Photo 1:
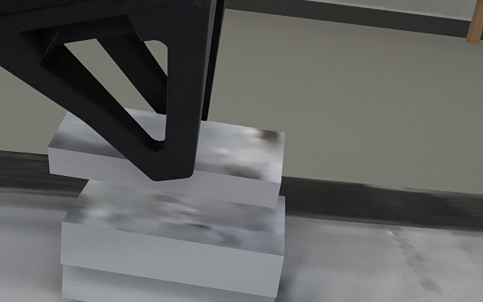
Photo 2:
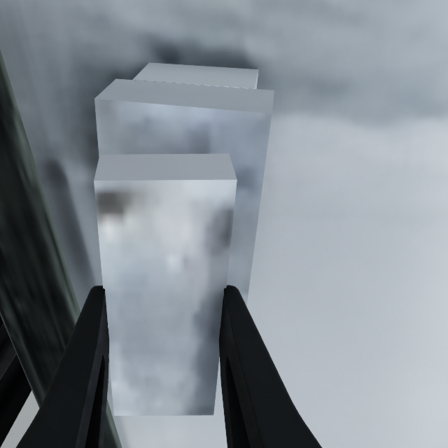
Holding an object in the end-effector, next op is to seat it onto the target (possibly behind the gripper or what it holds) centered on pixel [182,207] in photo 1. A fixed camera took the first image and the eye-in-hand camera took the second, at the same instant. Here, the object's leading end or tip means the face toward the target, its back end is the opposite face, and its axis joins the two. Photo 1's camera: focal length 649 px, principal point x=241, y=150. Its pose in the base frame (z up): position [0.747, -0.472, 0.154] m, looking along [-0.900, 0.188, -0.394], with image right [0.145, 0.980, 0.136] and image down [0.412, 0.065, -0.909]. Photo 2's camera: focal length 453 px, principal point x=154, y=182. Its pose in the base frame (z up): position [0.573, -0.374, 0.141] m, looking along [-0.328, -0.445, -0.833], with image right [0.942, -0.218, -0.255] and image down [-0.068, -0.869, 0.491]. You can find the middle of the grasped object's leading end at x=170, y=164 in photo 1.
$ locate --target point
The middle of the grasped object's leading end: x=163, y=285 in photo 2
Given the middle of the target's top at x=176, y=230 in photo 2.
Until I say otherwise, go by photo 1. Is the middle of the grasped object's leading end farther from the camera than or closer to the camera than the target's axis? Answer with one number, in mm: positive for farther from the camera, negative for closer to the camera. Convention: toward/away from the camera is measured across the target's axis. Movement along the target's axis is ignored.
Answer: +0.5
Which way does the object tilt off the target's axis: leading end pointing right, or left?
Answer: right
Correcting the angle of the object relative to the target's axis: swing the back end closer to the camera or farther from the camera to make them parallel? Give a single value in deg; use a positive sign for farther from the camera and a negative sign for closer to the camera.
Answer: +15
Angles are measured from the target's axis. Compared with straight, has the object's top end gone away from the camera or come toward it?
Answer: Toward
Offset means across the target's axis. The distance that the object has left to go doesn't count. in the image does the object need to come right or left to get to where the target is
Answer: right
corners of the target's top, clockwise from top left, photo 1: x=97, y=166, x=286, y=196, x=285, y=257, x=60, y=221
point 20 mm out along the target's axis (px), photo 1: x=188, y=159
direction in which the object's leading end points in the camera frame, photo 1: [-0.11, 0.78, 0.61]
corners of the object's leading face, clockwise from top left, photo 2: x=99, y=154, x=228, y=153, x=209, y=380, x=116, y=380
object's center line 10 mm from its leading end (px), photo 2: x=164, y=314
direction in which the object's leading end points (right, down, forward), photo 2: [0.00, -0.51, 0.86]
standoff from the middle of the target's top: 16.9 mm
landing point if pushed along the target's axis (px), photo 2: x=177, y=247
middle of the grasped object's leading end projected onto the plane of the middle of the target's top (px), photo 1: x=166, y=205
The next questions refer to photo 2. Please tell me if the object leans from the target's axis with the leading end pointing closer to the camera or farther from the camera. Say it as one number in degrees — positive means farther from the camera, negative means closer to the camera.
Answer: +4
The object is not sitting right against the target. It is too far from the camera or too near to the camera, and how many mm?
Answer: Too far from the camera, by 5.9 mm.
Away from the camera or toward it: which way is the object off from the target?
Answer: away
